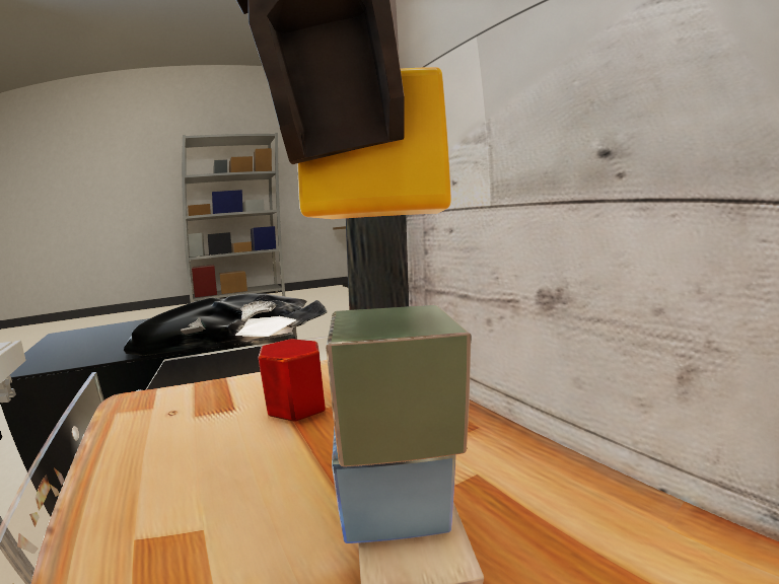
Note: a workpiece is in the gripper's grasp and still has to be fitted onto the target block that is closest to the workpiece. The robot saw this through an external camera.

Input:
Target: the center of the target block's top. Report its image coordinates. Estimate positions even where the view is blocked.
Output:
[392, 320]
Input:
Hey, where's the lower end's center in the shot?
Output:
[380, 214]
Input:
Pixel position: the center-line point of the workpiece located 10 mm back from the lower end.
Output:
[378, 170]
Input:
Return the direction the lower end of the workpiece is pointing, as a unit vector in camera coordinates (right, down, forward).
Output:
[0.05, 0.98, 0.17]
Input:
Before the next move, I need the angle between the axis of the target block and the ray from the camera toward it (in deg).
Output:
76°
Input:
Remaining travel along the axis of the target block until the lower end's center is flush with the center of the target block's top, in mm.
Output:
24.6 mm
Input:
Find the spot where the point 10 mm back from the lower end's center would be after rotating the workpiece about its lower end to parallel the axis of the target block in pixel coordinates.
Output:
[378, 170]
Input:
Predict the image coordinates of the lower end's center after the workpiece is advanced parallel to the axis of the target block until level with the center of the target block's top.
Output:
[385, 320]
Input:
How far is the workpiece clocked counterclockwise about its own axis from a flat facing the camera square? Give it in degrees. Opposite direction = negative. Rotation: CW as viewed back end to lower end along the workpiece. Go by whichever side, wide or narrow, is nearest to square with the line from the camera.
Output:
-5
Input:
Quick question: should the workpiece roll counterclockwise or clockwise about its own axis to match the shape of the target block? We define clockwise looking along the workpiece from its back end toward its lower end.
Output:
Counterclockwise
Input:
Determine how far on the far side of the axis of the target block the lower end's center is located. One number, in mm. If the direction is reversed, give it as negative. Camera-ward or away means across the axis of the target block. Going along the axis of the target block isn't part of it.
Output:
-0.3
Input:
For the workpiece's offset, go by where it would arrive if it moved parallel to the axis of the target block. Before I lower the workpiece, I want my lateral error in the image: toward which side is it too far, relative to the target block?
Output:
The left.
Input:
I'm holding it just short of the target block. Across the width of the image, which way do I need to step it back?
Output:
To the right.
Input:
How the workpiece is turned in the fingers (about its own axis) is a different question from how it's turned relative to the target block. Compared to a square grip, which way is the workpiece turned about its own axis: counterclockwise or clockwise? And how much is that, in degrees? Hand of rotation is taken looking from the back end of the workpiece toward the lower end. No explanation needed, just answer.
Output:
Clockwise, 9°
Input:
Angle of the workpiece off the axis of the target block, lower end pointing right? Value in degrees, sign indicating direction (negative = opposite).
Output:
1
